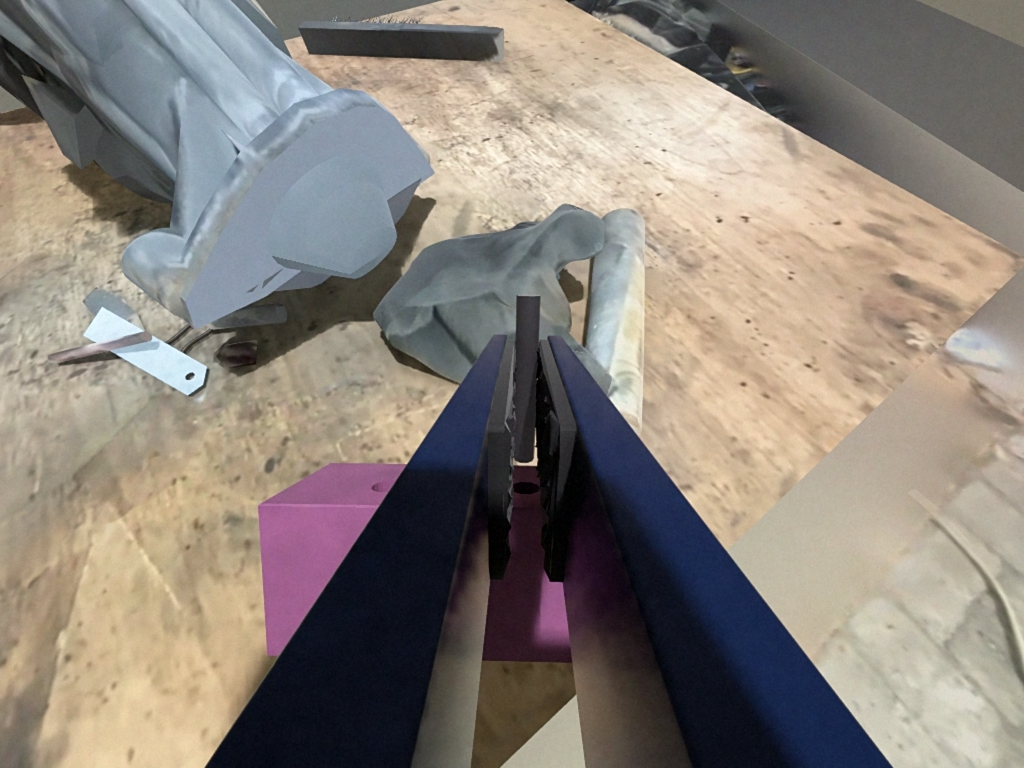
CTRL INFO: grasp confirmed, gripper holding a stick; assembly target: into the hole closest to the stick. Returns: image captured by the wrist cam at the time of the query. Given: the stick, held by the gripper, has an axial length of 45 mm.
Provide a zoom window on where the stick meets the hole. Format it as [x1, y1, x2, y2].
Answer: [380, 330, 590, 540]
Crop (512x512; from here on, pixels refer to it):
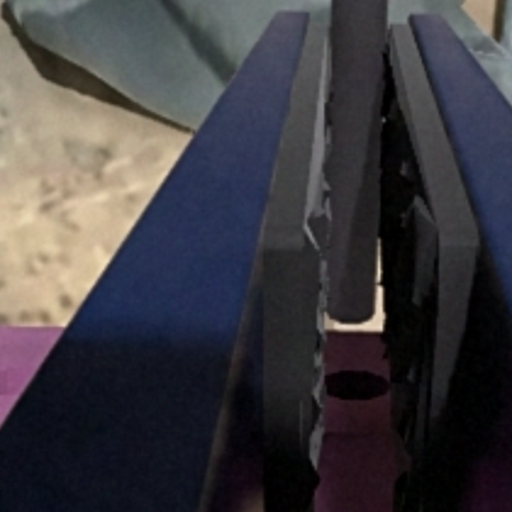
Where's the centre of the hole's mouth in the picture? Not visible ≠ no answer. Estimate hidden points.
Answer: (353, 384)
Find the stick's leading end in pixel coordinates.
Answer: (350, 311)
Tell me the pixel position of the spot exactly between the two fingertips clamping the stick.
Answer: (355, 132)
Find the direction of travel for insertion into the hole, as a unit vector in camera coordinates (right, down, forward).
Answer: [-0.01, 1.00, 0.09]
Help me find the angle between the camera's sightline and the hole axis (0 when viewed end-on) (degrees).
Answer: 68°
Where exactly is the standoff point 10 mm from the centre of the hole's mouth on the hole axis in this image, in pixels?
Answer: (354, 305)
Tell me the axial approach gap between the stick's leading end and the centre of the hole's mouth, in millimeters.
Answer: 10.5 mm
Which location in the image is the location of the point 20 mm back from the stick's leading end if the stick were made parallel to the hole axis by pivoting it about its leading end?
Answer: (352, 142)
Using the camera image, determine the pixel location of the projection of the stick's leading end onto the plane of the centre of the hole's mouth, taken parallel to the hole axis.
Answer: (349, 398)
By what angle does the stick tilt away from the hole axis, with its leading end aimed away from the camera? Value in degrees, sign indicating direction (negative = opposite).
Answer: 13
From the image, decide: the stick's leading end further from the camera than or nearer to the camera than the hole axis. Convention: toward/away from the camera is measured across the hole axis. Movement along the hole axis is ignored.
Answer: Nearer
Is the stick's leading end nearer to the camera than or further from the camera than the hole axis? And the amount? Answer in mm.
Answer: Nearer, 4.1 mm
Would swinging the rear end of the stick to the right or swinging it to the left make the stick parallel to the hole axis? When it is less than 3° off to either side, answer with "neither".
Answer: neither
